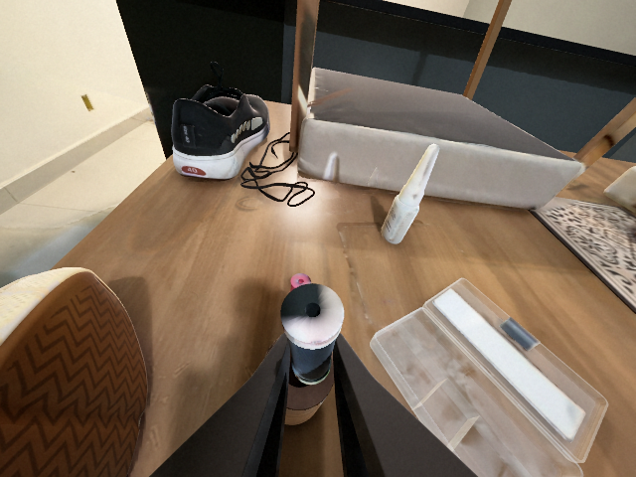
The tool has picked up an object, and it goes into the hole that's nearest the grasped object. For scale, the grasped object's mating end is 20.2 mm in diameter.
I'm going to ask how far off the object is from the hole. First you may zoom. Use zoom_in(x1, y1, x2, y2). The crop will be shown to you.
zoom_in(250, 260, 410, 420)
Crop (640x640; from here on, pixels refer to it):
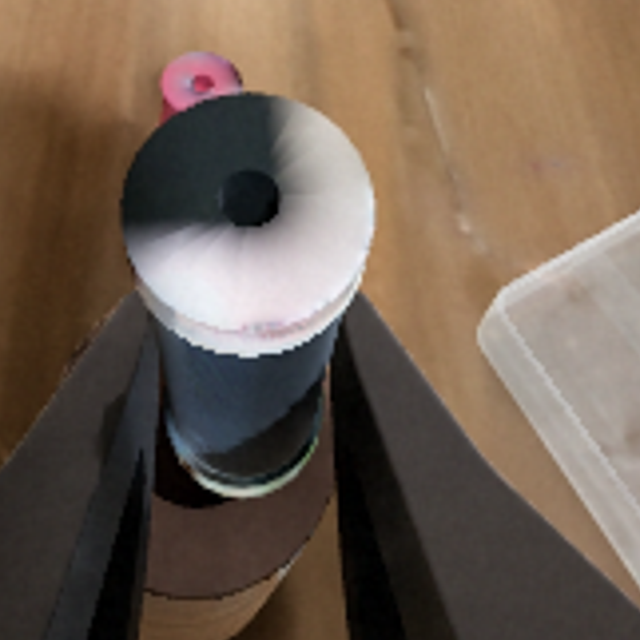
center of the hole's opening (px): (198, 420)
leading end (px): (244, 408)
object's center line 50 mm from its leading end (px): (246, 257)
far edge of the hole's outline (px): (223, 347)
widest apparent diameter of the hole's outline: 165 px
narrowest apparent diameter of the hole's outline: 150 px
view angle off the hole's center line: 18°
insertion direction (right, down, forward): [-0.15, 0.71, 0.69]
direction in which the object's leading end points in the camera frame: [-0.03, 0.67, 0.74]
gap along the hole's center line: 16 mm
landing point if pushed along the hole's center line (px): (229, 446)

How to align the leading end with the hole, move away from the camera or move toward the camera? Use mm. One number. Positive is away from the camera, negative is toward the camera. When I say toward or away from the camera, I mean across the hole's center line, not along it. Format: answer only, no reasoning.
2

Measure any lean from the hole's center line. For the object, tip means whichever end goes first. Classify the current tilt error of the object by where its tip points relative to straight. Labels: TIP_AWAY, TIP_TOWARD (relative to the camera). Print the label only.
TIP_AWAY

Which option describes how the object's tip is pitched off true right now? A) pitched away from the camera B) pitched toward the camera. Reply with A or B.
A

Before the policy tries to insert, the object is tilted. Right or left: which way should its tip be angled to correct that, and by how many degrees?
Left, 6 degrees

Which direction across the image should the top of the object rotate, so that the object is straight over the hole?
Right
